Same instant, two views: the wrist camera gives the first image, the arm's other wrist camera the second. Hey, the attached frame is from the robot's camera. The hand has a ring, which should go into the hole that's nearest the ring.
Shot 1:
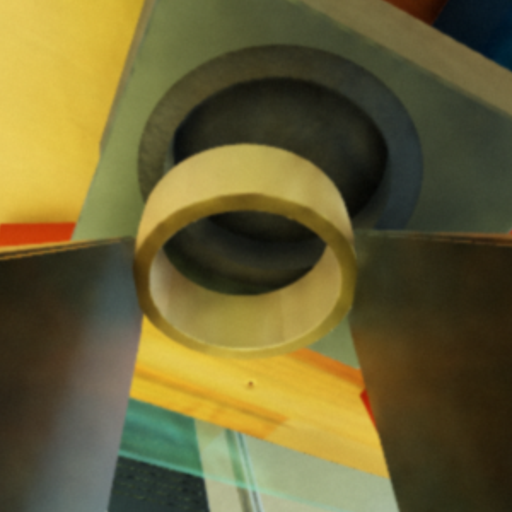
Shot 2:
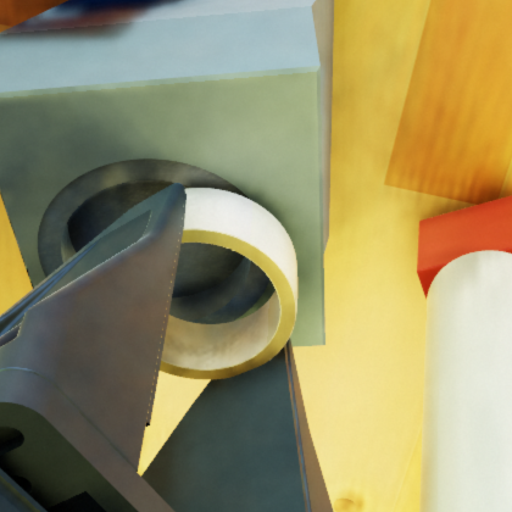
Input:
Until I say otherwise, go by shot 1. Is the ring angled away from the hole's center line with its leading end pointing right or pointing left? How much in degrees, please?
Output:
Left, 5.8°
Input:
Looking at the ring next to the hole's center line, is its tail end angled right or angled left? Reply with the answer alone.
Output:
Right
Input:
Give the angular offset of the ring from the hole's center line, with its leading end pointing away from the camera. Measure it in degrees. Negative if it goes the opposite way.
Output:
+0.7
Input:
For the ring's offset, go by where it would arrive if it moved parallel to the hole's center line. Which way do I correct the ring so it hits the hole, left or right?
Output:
right
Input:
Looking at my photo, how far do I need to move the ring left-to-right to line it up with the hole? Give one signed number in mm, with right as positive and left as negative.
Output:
+4.5 mm
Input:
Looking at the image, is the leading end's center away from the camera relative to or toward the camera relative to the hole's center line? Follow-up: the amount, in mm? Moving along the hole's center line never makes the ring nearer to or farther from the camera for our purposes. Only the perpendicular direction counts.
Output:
Away, 9.9 mm
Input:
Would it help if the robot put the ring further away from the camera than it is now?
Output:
No
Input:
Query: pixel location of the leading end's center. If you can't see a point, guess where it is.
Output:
(243, 234)
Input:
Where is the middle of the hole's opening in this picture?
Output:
(274, 186)
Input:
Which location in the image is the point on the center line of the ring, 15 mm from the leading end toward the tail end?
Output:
(244, 287)
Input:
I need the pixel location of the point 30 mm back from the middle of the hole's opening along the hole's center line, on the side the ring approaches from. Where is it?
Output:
(262, 299)
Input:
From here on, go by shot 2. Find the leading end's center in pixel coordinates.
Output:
(205, 265)
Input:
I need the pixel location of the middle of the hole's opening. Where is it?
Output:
(156, 257)
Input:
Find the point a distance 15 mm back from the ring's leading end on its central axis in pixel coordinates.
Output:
(198, 309)
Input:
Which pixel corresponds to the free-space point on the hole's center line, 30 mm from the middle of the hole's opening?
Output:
(144, 359)
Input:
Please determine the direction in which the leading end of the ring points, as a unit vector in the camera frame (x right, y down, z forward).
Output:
[0.08, -0.60, 0.79]
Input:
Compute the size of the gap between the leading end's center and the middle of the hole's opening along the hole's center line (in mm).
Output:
3.0 mm
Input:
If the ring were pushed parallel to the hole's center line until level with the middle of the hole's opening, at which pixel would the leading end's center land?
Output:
(205, 256)
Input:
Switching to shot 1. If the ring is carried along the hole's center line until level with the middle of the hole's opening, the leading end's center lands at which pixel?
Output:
(245, 225)
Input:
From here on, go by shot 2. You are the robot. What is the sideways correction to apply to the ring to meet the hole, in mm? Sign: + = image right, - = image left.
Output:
-10.8 mm
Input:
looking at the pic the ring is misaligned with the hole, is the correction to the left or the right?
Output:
to the left
